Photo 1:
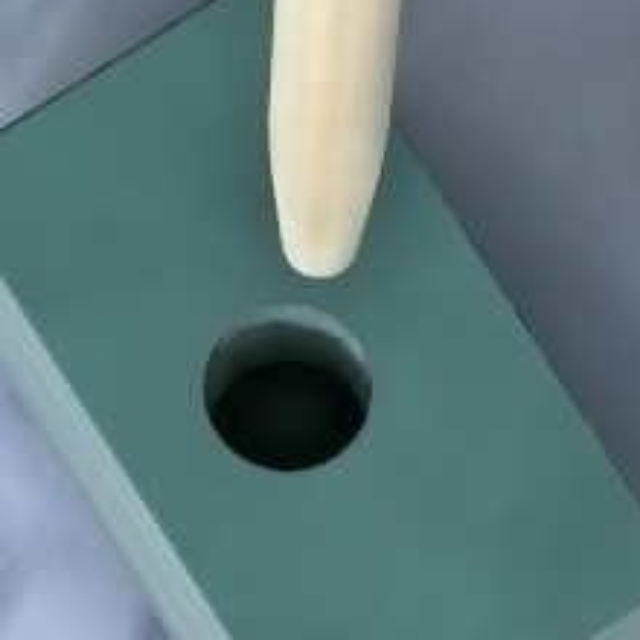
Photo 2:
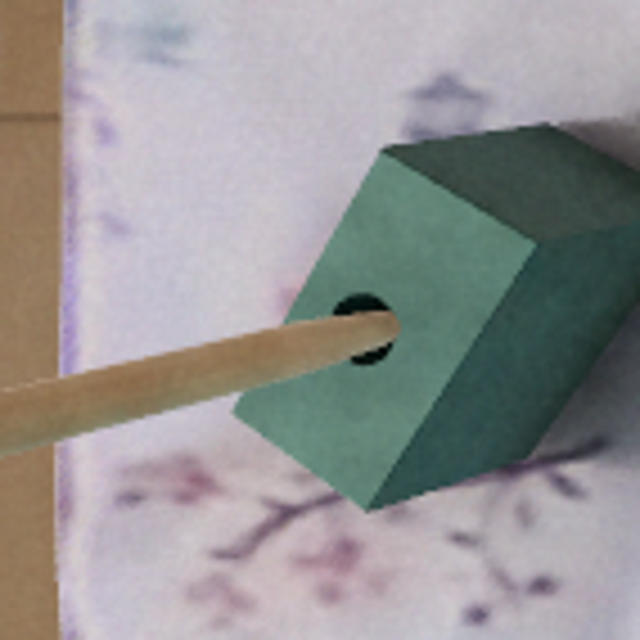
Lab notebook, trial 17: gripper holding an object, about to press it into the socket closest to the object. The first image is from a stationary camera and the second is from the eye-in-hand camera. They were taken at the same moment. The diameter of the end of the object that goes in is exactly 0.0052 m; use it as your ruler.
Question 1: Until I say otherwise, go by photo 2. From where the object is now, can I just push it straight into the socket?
No. Tilt the object's rear end 4° farther from the camera, pivoting on its leading end. Move the object 6 mm farther from the camera. Then guide it straight in.
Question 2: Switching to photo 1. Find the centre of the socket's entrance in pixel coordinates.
(287, 387)
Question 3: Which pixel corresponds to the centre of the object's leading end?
(319, 245)
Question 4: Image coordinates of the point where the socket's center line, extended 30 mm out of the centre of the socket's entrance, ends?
(285, 284)
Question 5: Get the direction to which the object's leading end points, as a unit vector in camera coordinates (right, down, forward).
[0.02, 0.25, 0.97]
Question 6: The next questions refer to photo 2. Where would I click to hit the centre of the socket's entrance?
(362, 329)
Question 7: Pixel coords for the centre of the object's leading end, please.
(387, 326)
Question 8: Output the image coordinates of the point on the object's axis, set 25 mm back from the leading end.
(274, 354)
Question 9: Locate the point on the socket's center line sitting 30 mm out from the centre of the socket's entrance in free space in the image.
(209, 366)
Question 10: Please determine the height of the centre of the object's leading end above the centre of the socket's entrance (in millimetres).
6
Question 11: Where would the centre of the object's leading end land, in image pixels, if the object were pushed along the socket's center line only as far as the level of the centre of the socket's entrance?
(414, 319)
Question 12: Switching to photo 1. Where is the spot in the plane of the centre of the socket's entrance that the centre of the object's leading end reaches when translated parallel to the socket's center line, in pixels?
(319, 265)
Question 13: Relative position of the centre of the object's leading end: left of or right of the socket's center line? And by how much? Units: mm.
2 mm right
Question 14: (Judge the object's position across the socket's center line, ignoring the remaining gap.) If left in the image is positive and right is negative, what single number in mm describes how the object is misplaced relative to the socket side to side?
-2 mm
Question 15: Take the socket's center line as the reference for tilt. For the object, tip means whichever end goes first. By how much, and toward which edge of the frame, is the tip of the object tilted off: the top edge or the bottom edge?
4° toward the bottom edge
